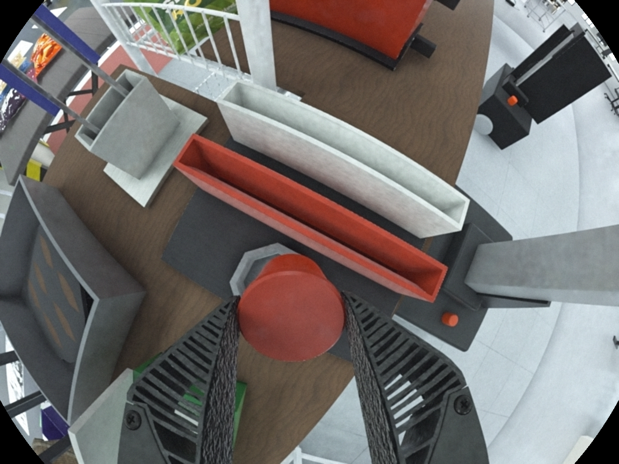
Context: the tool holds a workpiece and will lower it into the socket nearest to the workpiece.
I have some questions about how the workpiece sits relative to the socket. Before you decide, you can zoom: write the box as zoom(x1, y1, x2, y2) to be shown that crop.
zoom(200, 210, 370, 380)
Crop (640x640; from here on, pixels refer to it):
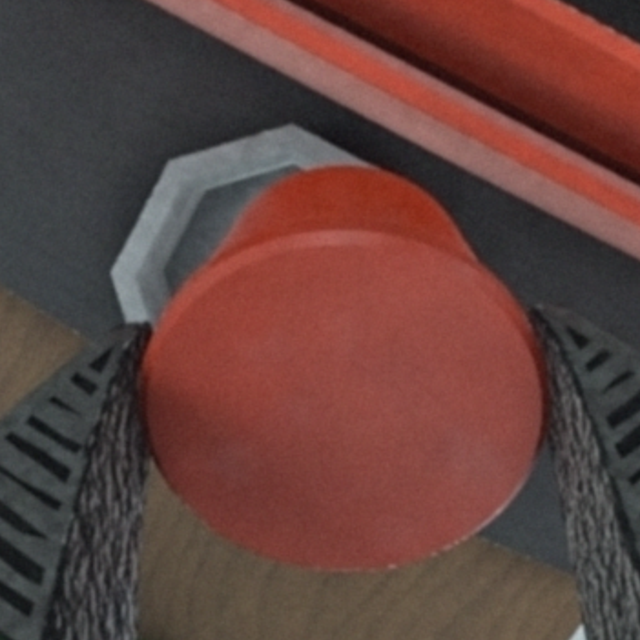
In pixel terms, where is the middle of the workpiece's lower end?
(344, 282)
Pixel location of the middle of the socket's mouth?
(275, 292)
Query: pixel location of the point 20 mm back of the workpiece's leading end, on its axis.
(344, 356)
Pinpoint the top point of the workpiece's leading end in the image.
(344, 163)
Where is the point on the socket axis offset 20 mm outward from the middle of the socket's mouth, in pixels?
(264, 307)
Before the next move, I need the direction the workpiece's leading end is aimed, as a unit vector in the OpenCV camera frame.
[-0.07, -0.21, 0.98]
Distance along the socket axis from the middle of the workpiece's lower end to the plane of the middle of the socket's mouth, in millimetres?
Can't tell exactly when looking along the axis: probably 23 to 40 mm. A look from the side would help.
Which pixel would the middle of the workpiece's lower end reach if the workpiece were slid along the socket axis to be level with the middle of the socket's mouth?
(346, 259)
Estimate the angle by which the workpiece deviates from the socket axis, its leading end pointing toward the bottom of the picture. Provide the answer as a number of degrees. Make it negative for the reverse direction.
-18.5
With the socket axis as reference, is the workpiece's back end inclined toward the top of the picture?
No
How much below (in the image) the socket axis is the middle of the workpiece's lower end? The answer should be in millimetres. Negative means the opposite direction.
-5.8
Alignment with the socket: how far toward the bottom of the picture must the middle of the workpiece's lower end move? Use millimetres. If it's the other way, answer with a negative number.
5.8
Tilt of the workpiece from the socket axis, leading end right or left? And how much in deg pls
0.3° left
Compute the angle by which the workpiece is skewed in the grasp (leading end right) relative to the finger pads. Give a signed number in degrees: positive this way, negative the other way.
0.3
